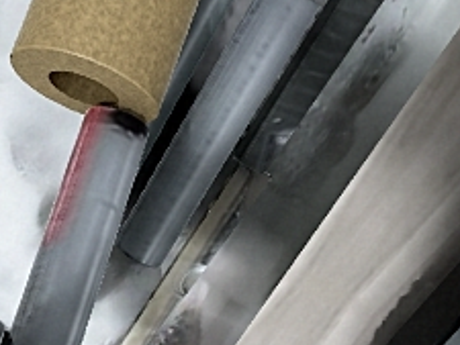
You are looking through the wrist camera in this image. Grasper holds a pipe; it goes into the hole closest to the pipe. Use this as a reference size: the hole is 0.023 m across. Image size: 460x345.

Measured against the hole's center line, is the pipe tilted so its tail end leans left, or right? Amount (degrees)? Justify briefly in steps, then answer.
Leading end at (117, 124)
50 mm back along its center line: (68, 268)
If it were straight, that would be at (64, 269)
The difference has a component of 3.7 px right
At about 3.21 px/mm, that's 3.7 / 3.21 = 1.2 mm
Its tail end leans asin(1.2 / 50) = 1° that way, so its leading end points left
Answer: Right, 1°

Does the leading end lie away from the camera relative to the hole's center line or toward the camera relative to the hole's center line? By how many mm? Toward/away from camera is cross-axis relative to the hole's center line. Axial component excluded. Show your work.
Leading end at (117, 124), hole at (83, 90)
Gap along the axis ≈ 3.4 mm
Pushed straight in, it lands at (120, 114)
Its miss has a component of 9.4 px away from the camera
Scale that way ≈ 1.04 px/mm
Offset = 9.4 / 1.04 = 9.0 mm
Answer: Away, 9.0 mm

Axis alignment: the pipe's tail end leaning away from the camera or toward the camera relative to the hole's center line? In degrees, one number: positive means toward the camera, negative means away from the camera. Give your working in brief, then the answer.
If it were straight, the pipe would be seen about 73° from end-on
It's seen about 67° from end-on
Its tail end leans 73 - 67 = 6° toward the camera, so its leading end points away from the camera
Answer: 6

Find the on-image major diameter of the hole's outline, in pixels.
76 px

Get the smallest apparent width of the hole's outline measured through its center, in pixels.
25 px

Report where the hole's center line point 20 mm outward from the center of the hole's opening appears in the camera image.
(61, 149)

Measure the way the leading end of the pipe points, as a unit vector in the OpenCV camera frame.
[0.30, -0.93, 0.19]
